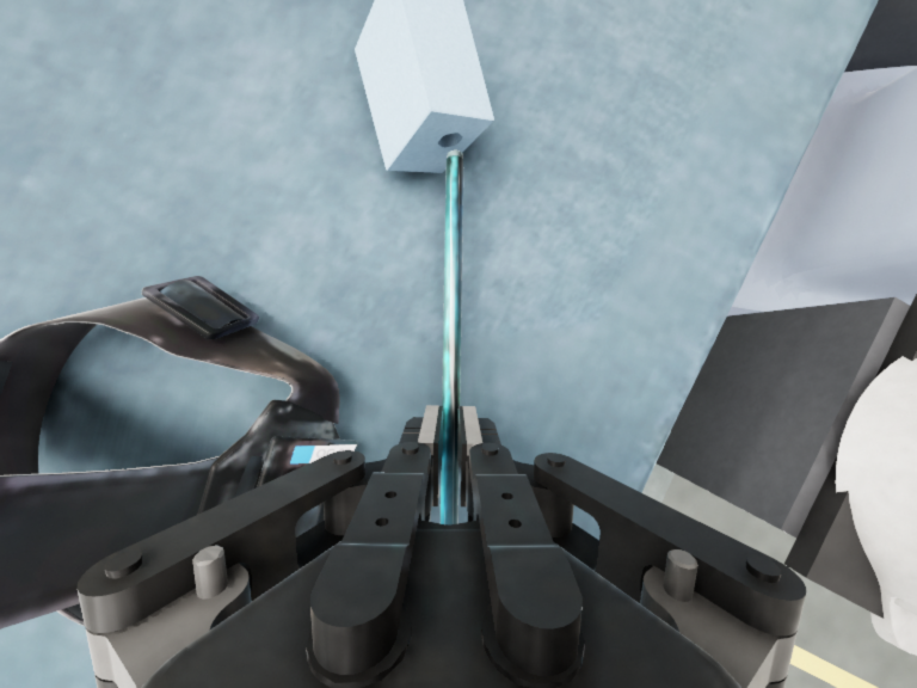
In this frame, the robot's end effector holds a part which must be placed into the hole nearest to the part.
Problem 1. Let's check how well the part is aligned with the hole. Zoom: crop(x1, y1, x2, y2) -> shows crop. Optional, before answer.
crop(380, 70, 510, 200)
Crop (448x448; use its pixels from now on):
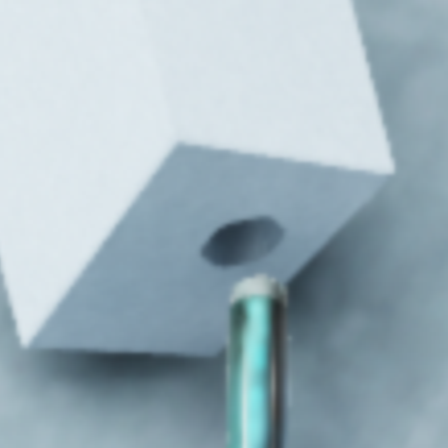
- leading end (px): [259, 286]
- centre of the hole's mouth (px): [243, 242]
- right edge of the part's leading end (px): [286, 285]
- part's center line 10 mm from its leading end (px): [258, 369]
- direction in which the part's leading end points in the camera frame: [0.02, -1.00, 0.01]
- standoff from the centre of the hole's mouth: 8.5 mm
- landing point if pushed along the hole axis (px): [241, 217]
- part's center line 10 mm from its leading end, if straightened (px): [280, 367]
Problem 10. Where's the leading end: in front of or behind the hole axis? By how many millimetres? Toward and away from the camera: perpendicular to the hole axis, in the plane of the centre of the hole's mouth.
in front, 5.6 mm
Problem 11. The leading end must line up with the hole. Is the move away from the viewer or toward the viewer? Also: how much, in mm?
away, 5.6 mm
